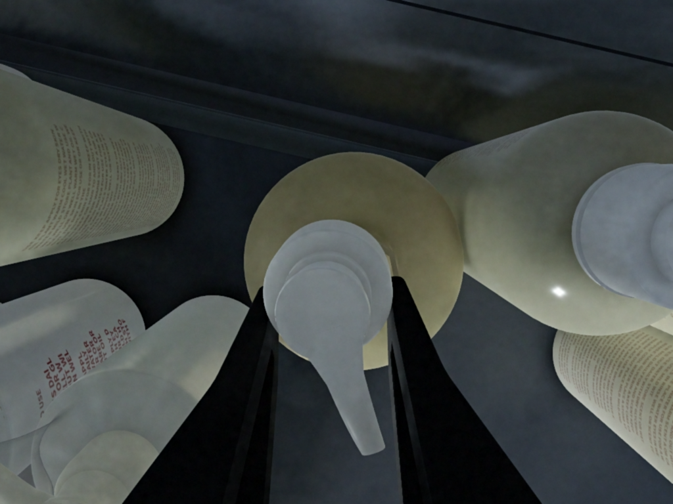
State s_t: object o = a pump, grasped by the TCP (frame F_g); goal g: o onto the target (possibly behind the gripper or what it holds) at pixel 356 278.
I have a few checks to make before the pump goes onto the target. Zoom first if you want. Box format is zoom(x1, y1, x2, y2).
zoom(210, 130, 470, 390)
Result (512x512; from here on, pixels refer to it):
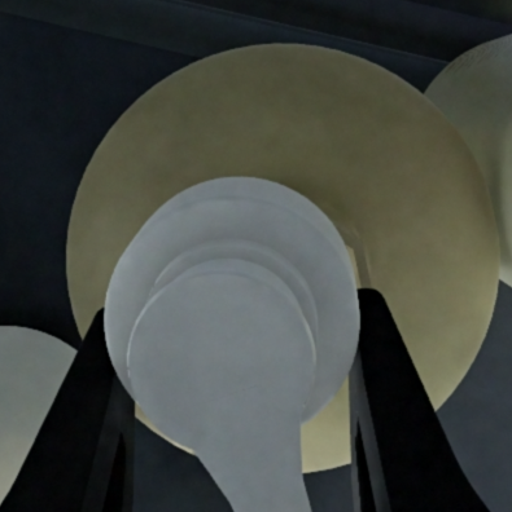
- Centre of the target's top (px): x=288, y=293
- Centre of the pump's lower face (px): x=239, y=291
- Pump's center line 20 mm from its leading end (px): x=231, y=323

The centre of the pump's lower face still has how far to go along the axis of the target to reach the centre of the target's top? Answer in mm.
Unclear from nearly end-on: about 0 to 15 mm. A side view would help.
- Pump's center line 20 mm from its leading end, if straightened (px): x=236, y=316

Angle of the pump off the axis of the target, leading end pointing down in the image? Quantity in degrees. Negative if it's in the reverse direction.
-2

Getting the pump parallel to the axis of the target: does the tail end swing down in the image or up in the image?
Up

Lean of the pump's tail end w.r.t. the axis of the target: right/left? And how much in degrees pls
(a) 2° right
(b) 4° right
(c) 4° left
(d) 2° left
d

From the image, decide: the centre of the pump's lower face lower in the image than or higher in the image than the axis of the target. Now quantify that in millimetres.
2 mm higher

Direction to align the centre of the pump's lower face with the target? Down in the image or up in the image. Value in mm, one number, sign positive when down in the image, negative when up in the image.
2
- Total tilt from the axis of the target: 3°
